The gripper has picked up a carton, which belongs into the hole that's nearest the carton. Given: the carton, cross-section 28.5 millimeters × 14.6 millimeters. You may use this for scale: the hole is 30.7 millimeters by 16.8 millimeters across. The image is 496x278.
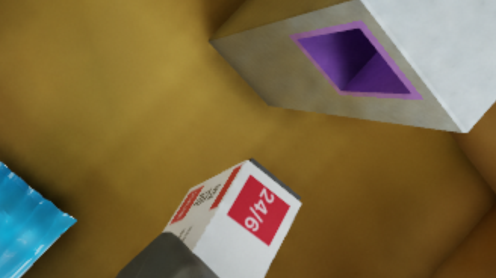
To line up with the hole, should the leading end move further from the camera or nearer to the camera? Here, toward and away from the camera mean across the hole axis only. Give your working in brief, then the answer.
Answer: Leading end at (244, 191), hole at (348, 64)
Gap along the axis ≈ 34.8 mm
Pushed straight in, it lands at (348, 77)
Its miss has a component of 10.2 px further from the camera
Scale that way ≈ 1.57 px/mm
Offset = 10.2 / 1.57 = 6.5 mm
Answer: Nearer
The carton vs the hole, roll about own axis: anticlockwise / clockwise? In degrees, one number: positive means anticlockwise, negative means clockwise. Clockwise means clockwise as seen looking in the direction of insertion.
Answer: +5
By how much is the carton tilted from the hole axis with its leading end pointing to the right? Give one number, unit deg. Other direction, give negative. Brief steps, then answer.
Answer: Leading end at (244, 191)
10 mm back along its center line: (222, 228)
If it were straight, that would be at (213, 225)
The difference has a component of 8.9 px to the right
At about 4.67 px/mm, that's 8.9 / 4.67 = 1.9 mm
Its back end leans asin(1.9 / 10) = 11° that way, so its leading end points to the left
Answer: -11
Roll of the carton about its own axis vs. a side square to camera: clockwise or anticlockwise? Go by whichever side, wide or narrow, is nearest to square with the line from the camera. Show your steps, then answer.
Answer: Across its leading end, its midline runs from (218, 171) to (268, 211)
Square to the camera, that would run from (215, 174) to (272, 208)
So it's rolled about 18° clockwise
Answer: Clockwise
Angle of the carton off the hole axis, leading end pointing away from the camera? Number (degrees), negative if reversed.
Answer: +23
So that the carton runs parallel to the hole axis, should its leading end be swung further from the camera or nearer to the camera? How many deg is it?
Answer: Nearer, 23 deg
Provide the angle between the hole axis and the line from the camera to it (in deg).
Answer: 70 deg
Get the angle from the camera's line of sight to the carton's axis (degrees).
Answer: 65 deg
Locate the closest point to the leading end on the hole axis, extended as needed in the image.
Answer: (238, 184)
